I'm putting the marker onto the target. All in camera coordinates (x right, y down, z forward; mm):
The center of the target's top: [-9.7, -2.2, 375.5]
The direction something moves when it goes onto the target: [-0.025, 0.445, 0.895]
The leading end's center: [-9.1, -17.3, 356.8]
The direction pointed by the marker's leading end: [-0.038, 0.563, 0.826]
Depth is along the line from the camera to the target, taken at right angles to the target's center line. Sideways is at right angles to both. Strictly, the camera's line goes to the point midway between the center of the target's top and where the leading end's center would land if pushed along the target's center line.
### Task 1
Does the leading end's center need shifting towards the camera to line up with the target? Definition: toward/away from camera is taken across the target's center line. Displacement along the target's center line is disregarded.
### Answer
Yes
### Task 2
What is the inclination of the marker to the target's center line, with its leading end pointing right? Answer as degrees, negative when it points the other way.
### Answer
-1
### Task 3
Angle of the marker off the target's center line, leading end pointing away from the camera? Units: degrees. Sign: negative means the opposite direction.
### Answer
-8
